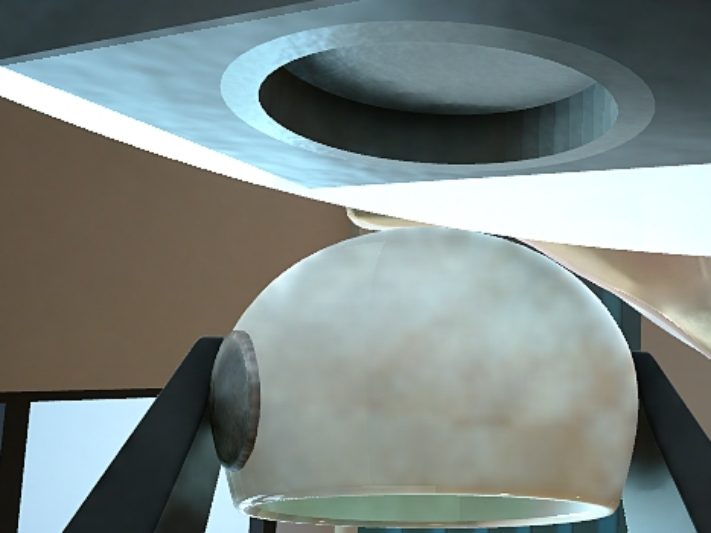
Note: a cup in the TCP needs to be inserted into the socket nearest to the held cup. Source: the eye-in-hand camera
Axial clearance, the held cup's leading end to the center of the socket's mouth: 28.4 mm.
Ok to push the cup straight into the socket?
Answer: Not yet. Swing the cup's back end 18 deg away from the viewer, pivoting on its leading end. Then push it straight in.
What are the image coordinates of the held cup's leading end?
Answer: (429, 274)
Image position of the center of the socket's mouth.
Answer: (438, 117)
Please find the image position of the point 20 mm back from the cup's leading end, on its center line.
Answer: (428, 385)
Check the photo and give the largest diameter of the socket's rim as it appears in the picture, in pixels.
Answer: 359
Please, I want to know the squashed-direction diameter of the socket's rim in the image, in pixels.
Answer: 121
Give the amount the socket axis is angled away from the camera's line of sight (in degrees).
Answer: 71
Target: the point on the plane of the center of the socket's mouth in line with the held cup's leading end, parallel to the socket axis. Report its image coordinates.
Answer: (436, 117)
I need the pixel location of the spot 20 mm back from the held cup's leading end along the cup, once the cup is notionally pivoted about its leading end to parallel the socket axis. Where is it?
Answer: (424, 388)
